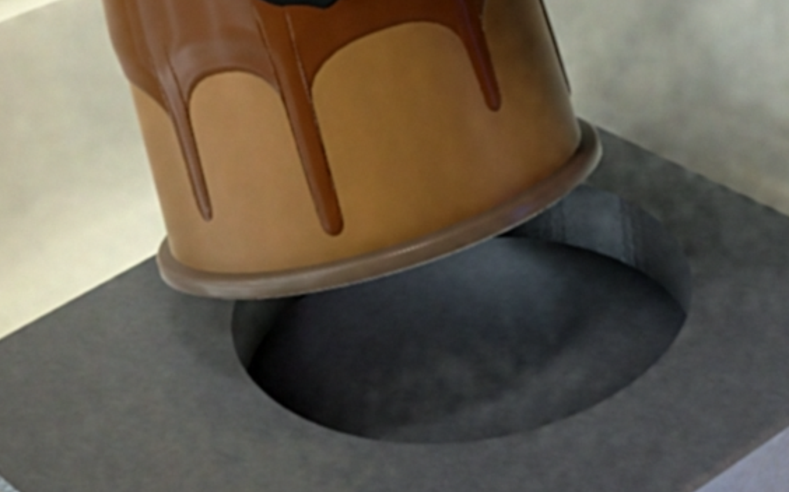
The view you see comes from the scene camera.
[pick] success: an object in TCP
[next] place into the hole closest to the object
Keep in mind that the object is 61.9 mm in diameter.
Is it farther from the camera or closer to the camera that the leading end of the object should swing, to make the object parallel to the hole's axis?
Farther

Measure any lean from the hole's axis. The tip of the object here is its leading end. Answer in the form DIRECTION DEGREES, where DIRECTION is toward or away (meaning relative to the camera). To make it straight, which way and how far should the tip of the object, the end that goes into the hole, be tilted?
away 17.1

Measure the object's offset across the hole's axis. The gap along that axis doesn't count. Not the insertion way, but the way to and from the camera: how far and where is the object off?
2.3 mm too far from the camera

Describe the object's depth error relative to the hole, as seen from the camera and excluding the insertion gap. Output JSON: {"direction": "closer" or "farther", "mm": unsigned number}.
{"direction": "farther", "mm": 2.3}

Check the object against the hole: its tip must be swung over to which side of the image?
Left

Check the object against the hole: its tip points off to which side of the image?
Right

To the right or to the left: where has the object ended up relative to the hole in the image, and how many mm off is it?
To the left, 8.9 mm

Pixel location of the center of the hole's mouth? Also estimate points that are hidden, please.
(458, 296)

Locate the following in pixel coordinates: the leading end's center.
(380, 212)

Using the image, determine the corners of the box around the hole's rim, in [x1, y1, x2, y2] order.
[232, 173, 692, 443]

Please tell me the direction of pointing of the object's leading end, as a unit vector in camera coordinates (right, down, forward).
[0.29, 0.92, 0.25]

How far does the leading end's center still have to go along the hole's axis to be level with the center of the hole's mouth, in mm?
14.1 mm

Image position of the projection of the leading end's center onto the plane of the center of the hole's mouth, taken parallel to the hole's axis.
(393, 296)

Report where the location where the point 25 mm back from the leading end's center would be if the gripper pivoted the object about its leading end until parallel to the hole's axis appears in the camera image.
(355, 54)
